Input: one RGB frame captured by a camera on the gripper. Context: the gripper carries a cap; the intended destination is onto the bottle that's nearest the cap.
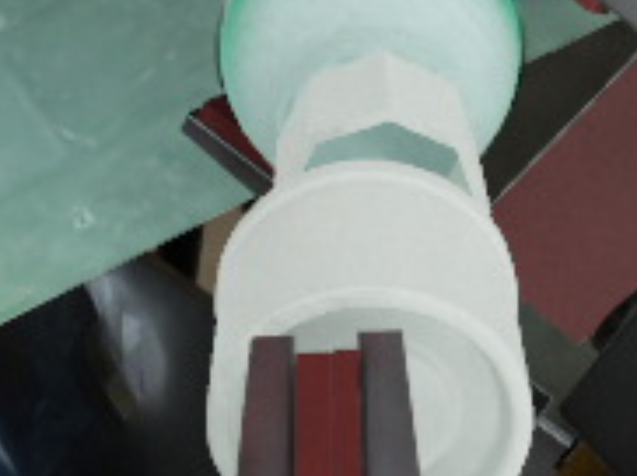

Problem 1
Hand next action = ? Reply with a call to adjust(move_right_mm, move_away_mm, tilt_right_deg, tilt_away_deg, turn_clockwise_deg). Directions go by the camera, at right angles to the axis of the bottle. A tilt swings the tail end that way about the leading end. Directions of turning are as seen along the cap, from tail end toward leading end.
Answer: adjust(2.5, 2.0, 1, 4, 0)
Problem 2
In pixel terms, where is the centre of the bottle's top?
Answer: (382, 207)
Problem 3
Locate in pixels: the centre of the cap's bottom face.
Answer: (365, 290)
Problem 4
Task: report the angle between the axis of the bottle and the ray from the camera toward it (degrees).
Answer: 30°
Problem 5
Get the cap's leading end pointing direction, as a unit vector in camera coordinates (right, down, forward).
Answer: [-0.02, -0.45, 0.89]
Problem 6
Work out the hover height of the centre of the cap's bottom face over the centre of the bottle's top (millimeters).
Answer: 21 mm
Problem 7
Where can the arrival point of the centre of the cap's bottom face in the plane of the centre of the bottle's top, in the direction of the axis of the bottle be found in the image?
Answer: (360, 194)
